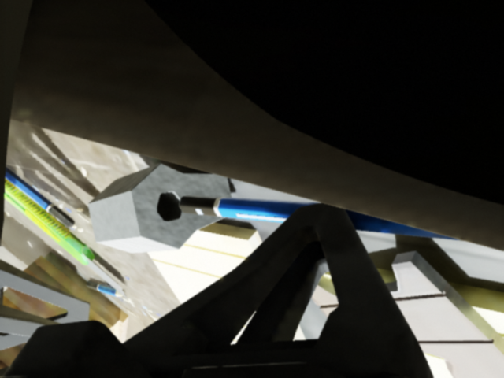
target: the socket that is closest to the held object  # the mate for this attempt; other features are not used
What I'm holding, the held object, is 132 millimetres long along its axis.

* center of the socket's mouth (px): (170, 206)
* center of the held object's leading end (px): (184, 203)
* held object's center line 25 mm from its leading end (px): (224, 207)
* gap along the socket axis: 9.2 mm
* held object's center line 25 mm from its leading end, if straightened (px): (217, 196)
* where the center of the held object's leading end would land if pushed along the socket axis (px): (173, 206)
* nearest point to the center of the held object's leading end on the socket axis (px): (180, 204)

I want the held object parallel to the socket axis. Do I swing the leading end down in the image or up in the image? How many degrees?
10 degrees down

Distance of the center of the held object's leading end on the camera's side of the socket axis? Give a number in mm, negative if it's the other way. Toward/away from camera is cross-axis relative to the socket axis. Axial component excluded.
-1.6

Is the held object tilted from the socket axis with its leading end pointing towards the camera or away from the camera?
towards

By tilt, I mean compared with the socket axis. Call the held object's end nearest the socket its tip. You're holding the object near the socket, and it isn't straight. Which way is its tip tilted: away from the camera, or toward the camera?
toward
